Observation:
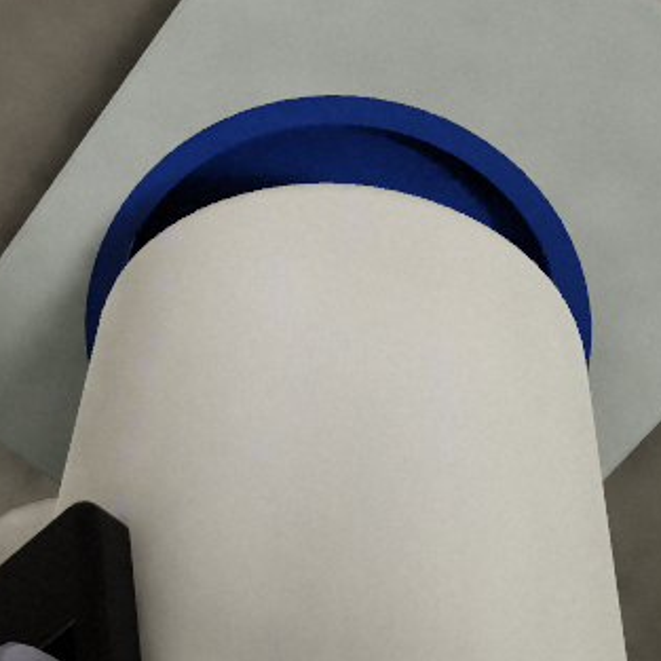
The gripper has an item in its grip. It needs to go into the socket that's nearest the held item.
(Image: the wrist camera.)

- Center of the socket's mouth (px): (332, 341)
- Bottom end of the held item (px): (335, 357)
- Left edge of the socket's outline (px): (111, 335)
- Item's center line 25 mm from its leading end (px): (326, 466)
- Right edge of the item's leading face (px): (569, 371)
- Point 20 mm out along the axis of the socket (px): (331, 385)
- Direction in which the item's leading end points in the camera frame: [0.15, -0.65, 0.75]
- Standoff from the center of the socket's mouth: 1.78 cm
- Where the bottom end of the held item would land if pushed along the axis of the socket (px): (336, 319)
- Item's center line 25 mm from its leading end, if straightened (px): (334, 419)
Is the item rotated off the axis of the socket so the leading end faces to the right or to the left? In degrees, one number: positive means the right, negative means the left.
3
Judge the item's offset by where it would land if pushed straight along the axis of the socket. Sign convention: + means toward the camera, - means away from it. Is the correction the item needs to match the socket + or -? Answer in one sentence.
The correction is -.
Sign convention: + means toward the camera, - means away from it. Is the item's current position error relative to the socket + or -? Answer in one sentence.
The error is +.
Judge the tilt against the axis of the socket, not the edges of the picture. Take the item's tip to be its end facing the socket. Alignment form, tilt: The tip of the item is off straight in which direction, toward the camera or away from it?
The tip is off straight by 22° toward the camera.
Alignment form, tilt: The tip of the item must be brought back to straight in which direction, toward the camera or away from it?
The tip must be brought back 22° away from the camera.
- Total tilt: 22°
